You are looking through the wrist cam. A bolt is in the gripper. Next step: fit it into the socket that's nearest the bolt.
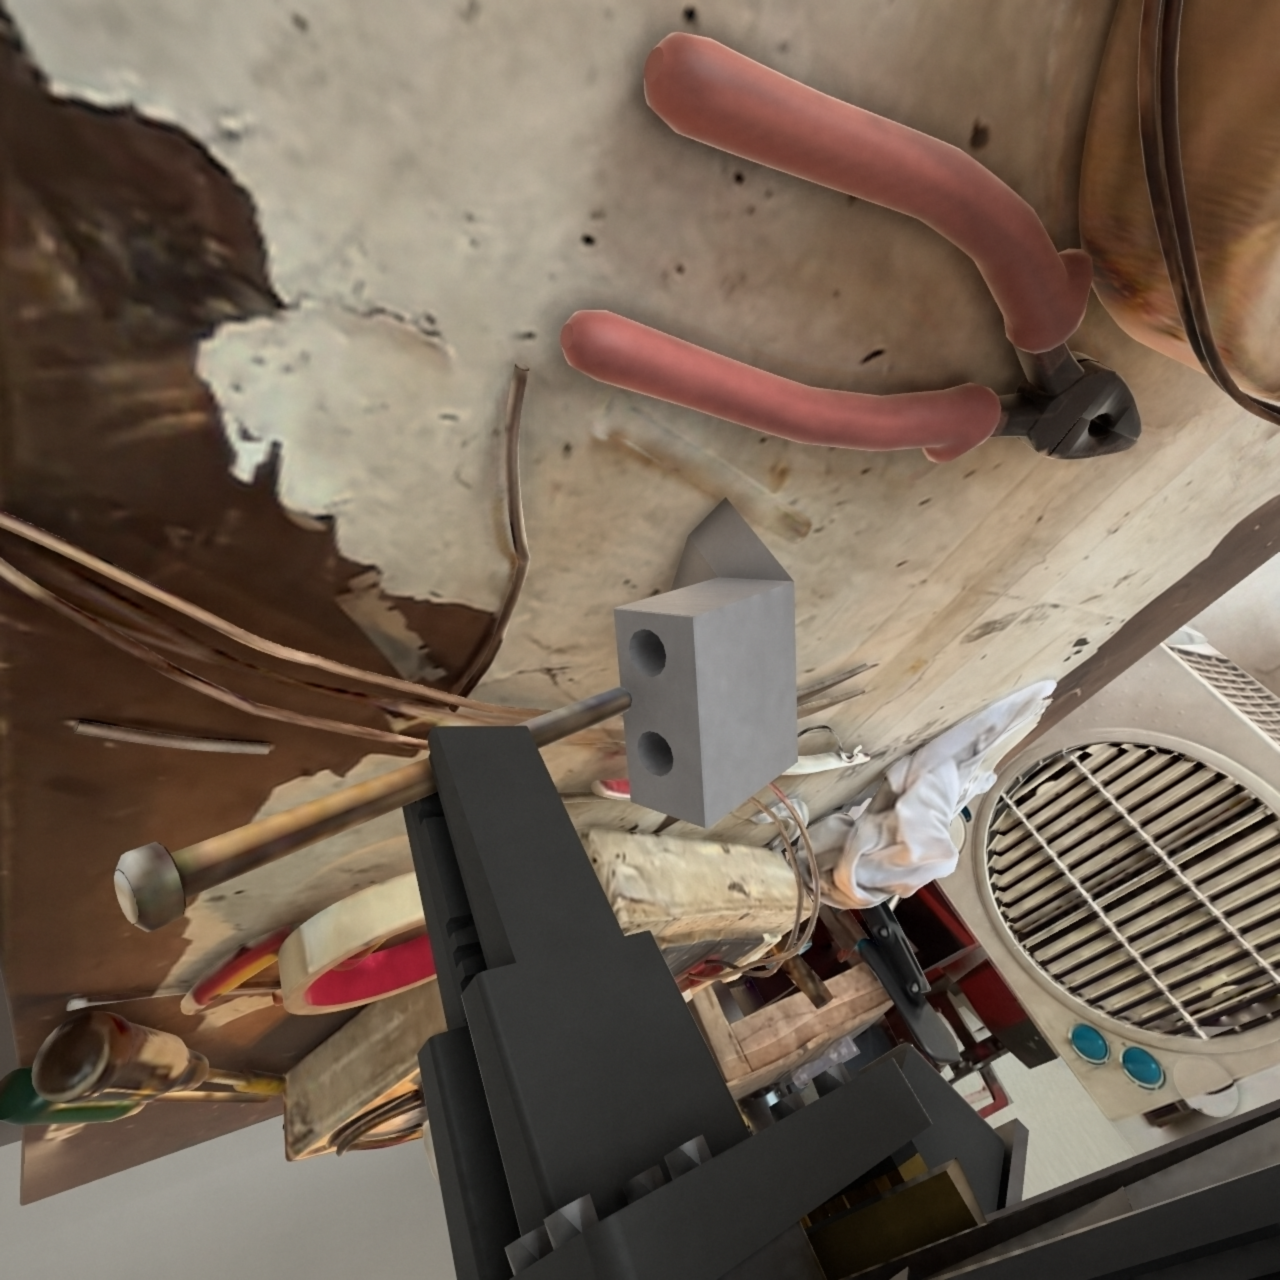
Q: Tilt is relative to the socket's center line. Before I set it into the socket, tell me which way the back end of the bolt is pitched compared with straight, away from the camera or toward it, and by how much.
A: Toward the camera by 6°
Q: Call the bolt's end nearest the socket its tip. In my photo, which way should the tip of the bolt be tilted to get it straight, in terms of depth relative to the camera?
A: Toward the camera
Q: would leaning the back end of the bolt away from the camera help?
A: yes
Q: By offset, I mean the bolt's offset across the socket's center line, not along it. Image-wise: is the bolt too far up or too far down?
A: Too far down
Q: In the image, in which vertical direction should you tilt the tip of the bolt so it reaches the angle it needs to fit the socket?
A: Up
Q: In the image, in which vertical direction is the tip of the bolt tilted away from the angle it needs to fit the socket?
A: Down
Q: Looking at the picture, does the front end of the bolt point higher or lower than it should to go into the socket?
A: lower
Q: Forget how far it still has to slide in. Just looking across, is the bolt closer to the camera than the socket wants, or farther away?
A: farther away
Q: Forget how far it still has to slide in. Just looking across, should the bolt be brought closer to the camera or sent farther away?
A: closer
